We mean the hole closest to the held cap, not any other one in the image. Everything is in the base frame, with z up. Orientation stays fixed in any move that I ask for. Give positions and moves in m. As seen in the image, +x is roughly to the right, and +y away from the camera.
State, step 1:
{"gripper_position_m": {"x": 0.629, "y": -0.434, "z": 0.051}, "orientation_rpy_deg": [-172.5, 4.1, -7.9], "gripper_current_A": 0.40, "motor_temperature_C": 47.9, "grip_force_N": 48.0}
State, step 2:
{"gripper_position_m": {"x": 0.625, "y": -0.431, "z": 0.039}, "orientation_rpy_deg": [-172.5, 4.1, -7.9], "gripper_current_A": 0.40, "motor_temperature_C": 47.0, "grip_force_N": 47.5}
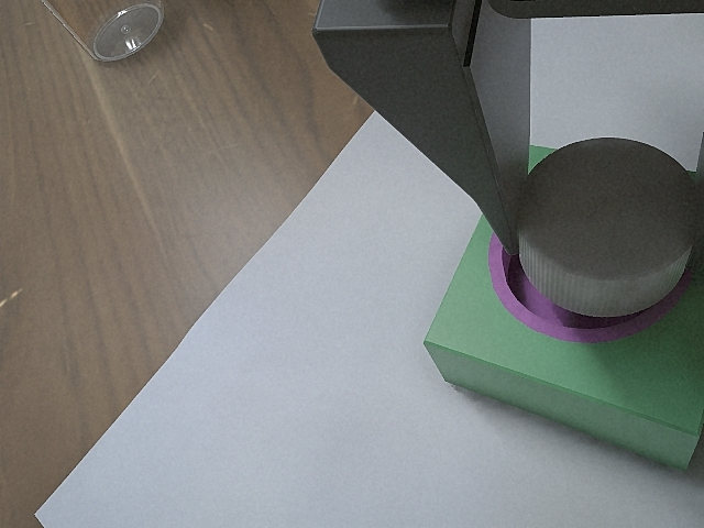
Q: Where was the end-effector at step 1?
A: {"x": 0.629, "y": -0.434, "z": 0.051}

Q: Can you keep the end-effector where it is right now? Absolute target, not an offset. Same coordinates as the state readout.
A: {"x": 0.625, "y": -0.431, "z": 0.039}

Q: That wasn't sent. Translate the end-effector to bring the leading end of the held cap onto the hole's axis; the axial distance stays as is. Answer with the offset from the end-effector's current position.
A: {"x": -0.004, "y": 0.001, "z": 0.000}
